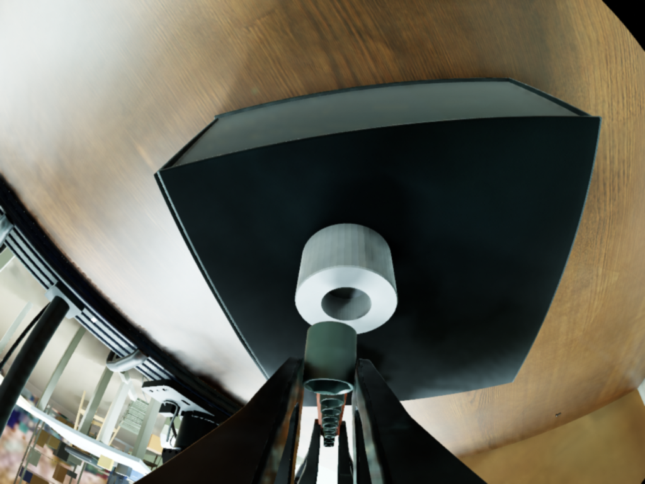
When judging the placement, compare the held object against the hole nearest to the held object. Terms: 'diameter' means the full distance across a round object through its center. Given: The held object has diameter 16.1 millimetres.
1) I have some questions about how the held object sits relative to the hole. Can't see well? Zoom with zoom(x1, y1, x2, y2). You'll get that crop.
zoom(230, 260, 400, 430)
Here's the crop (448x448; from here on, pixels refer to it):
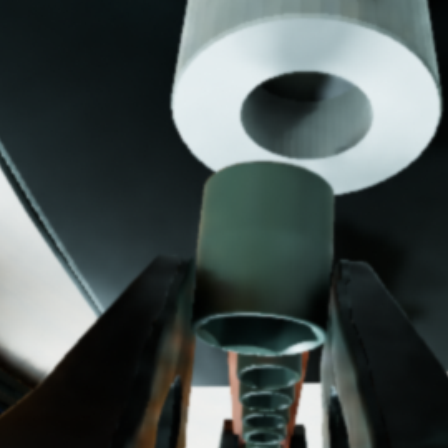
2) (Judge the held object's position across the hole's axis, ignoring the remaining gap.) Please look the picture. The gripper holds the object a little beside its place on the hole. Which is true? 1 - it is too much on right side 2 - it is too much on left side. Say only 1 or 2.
2
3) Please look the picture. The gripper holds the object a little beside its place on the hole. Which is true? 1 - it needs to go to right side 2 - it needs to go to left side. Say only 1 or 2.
1
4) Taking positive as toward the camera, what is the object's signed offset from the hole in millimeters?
+2.5 mm
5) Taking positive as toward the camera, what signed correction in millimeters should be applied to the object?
-2.5 mm
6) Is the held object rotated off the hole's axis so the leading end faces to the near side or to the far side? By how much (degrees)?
Near side, 9.1°
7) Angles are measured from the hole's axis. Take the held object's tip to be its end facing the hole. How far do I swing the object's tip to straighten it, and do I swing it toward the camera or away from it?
9.1°, away from the camera
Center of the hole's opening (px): [306, 117]
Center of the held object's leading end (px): [269, 190]
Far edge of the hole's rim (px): [304, 159]
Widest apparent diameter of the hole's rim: 133 px
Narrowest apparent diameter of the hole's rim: 88 px
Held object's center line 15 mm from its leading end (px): [261, 303]
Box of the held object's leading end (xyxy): [204, 158, 334, 218]
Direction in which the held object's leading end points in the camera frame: [0.08, -0.72, 0.69]
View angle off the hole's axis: 48.4°
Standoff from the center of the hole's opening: 14.4 mm
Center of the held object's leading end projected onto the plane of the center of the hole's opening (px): [273, 105]
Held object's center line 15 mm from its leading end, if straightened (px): [263, 294]
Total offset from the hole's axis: 5.2 mm
